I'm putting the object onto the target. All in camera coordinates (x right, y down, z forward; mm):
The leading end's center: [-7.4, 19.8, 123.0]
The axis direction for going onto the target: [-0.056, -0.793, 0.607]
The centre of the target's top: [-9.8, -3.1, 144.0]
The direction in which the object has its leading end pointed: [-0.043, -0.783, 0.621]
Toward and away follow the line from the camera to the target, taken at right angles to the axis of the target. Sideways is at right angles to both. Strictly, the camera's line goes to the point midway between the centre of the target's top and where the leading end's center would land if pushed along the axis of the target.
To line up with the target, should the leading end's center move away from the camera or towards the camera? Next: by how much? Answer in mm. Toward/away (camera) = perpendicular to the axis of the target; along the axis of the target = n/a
2.8 mm away
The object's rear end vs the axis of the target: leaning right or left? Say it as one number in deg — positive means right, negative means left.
-1
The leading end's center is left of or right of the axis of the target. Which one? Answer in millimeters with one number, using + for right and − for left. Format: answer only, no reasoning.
0.5
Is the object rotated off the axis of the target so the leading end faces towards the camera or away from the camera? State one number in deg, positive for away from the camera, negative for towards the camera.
1
